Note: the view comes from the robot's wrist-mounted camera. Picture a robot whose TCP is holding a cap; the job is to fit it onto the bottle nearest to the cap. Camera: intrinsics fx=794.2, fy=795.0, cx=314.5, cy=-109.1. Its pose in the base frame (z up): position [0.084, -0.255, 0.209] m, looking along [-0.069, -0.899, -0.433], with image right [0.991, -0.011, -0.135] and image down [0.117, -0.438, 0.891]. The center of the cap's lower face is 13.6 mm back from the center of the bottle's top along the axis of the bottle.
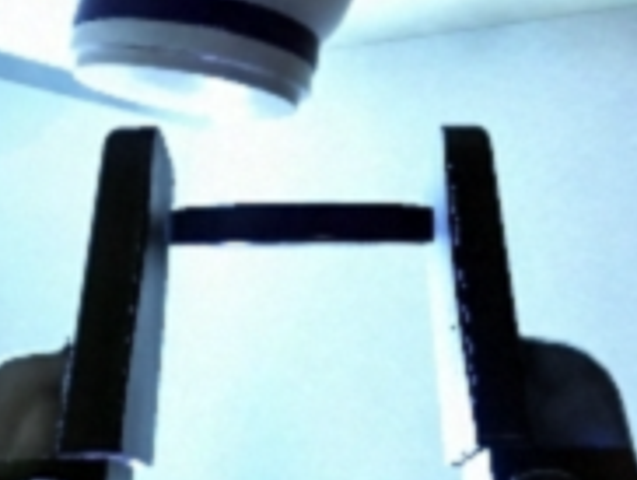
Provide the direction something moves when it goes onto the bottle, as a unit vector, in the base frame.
[0.00, 0.00, -1.00]
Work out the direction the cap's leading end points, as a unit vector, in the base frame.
[-0.14, 0.02, -0.99]
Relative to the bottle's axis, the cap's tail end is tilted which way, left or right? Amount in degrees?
8 deg right
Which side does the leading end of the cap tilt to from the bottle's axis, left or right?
Left
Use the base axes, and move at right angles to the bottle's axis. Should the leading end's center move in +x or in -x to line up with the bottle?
-x
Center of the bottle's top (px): (186, 96)
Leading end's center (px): (304, 209)
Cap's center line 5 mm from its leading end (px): (303, 247)
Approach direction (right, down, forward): [0.14, -0.89, 0.43]
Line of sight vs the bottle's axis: 80 deg
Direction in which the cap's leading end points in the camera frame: [0.00, -0.91, 0.42]
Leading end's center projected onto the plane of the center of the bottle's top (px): (316, 115)
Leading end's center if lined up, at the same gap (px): (167, 189)
